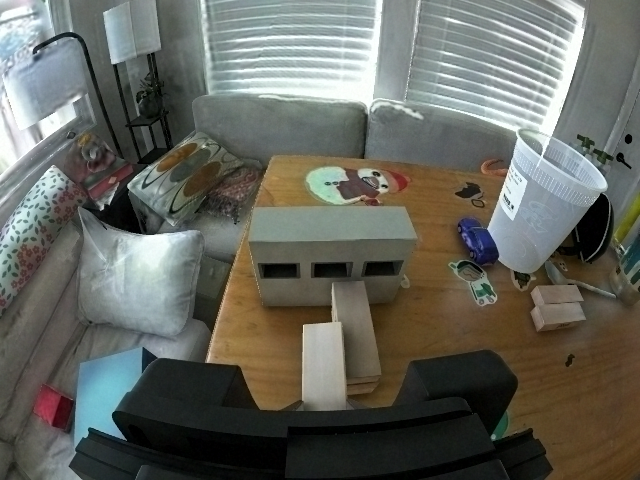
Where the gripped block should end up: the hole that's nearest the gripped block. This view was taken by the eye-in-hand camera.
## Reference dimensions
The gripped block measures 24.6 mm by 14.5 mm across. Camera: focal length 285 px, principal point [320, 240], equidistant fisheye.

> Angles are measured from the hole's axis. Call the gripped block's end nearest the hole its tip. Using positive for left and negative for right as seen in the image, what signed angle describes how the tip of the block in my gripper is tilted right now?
-2°

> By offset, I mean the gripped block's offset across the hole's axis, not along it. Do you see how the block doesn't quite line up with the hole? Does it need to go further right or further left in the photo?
It needs to go further right.

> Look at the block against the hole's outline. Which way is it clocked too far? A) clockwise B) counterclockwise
B
